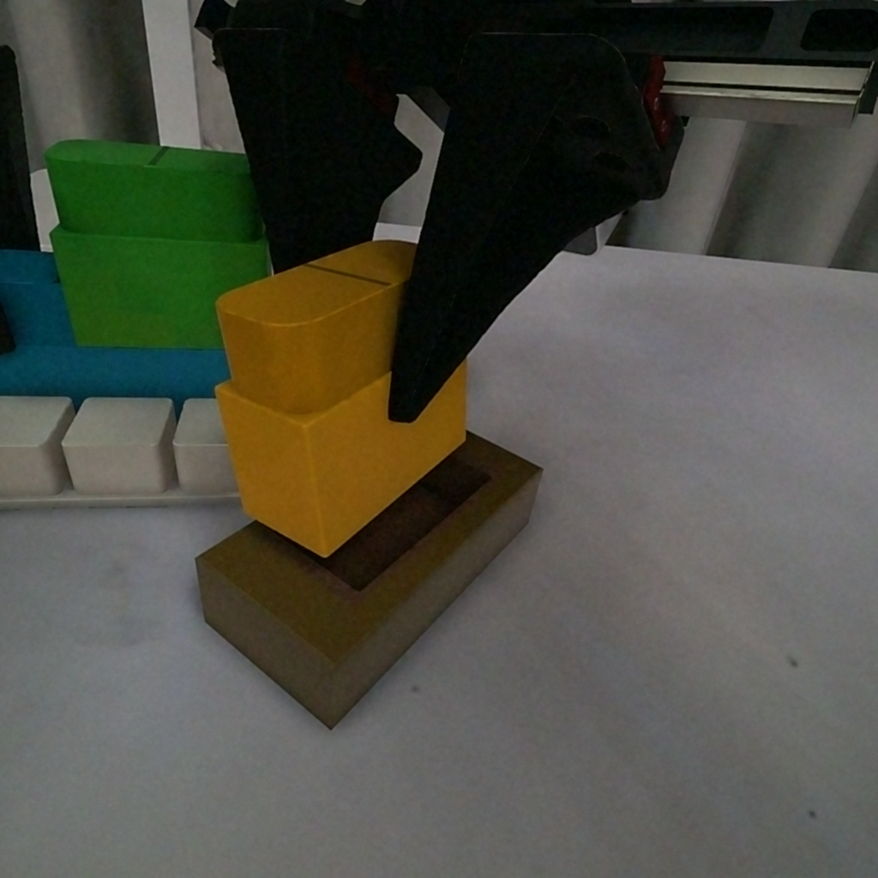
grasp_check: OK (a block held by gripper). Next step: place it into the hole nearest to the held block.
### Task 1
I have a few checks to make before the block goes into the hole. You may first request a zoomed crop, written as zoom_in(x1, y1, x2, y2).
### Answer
zoom_in(60, 200, 600, 740)
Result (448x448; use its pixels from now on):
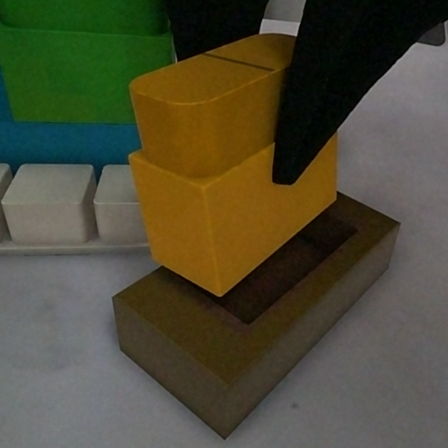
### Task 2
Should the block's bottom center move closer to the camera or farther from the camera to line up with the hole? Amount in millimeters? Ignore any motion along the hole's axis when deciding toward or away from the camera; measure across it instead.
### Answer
farther, 1.1 mm
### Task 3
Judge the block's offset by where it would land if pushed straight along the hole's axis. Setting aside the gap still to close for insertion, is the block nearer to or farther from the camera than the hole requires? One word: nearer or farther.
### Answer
nearer
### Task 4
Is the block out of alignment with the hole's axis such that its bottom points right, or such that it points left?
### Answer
right
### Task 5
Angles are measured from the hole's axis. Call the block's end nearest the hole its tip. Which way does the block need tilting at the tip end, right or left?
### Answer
Left
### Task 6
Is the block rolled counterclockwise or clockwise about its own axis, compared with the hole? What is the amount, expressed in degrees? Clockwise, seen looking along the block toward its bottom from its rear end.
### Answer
counterclockwise, 1 degree
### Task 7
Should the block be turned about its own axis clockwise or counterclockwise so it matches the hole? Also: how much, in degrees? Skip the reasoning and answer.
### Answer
clockwise, 1 degree
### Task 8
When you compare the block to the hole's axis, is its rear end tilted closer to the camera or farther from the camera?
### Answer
farther
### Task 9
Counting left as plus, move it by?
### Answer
-8.8 mm
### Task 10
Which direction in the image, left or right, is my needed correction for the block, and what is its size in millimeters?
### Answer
Right, 8.8 mm
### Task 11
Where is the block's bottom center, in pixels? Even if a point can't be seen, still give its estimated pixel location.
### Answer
(252, 227)
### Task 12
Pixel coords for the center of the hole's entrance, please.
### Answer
(275, 250)
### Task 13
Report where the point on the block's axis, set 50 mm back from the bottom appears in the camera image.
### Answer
(239, 87)
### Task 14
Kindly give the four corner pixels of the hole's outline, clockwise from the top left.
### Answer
(176, 274), (295, 196), (358, 230), (248, 325)
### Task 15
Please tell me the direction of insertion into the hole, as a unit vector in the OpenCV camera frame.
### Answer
[-0.12, 0.81, 0.57]
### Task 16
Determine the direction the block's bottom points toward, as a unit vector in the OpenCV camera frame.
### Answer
[0.01, 0.83, 0.56]
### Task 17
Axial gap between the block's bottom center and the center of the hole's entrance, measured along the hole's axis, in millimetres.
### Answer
10.8 mm
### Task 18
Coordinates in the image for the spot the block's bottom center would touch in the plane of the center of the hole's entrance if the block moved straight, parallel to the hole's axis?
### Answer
(250, 250)
